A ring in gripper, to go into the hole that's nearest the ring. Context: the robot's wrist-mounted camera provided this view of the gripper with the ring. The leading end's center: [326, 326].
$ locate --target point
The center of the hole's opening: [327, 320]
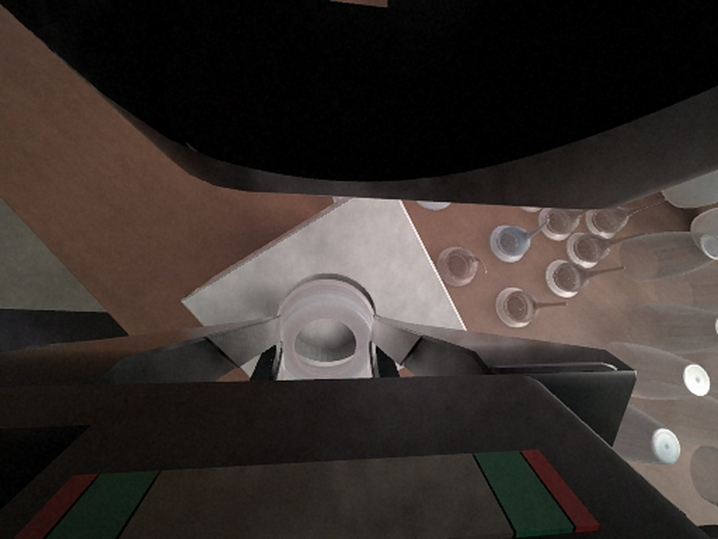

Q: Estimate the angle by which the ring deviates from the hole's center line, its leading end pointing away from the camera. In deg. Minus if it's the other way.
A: +4
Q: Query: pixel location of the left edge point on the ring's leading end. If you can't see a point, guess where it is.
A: [276, 324]
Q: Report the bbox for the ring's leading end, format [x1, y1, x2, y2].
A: [276, 279, 375, 369]
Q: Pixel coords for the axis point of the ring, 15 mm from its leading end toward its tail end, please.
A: [325, 343]
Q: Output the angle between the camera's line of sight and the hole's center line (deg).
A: 28°
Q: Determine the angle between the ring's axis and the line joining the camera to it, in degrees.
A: 26°
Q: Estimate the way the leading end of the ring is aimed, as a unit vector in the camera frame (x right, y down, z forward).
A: [-0.10, -0.23, 0.97]
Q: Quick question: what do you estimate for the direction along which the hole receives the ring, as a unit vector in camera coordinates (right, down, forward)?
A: [-0.08, -0.30, 0.95]
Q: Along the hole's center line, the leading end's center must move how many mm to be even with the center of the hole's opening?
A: 6.0 mm
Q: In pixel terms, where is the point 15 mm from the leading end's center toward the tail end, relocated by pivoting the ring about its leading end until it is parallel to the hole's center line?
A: [325, 345]
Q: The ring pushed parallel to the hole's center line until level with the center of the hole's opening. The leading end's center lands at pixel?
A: [327, 320]
